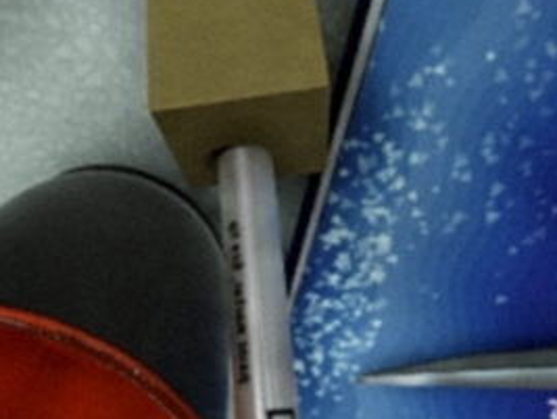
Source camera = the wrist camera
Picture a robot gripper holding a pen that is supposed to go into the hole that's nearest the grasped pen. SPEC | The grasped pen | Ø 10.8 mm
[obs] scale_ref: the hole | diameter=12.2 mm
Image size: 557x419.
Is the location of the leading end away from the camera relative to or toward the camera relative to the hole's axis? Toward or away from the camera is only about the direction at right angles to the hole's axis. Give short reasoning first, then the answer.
Leading end at (244,156), hole at (233,160)
Gap along the axis ≈ 2.5 mm
Pushed straight in, it lands at (243,145)
Its miss has a component of 13.5 px toward the camera
Scale that way ≈ 2.45 px/mm
Offset = 13.5 / 2.45 = 5.5 mm
=> toward
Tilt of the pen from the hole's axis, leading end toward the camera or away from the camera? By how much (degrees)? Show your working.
Leading end at (244,156)
30 mm back along its center line: (257,301)
If it were straight, that would be at (257,301)
The difference has a component of 0.0 px away from the camera
At about 1.39 px/mm, that's 0.0 / 1.39 = 0.0 mm
Its back end leans asin(0.0 / 30) = 0° that way
=> 0°
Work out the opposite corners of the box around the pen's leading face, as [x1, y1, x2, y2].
[217, 142, 271, 169]
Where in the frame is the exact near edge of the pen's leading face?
(243,142)
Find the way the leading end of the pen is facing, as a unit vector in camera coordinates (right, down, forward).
[-0.08, -0.92, 0.39]
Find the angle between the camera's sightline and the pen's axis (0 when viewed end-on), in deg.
60
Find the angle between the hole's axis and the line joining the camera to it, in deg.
60
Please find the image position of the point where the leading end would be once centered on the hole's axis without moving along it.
(234,170)
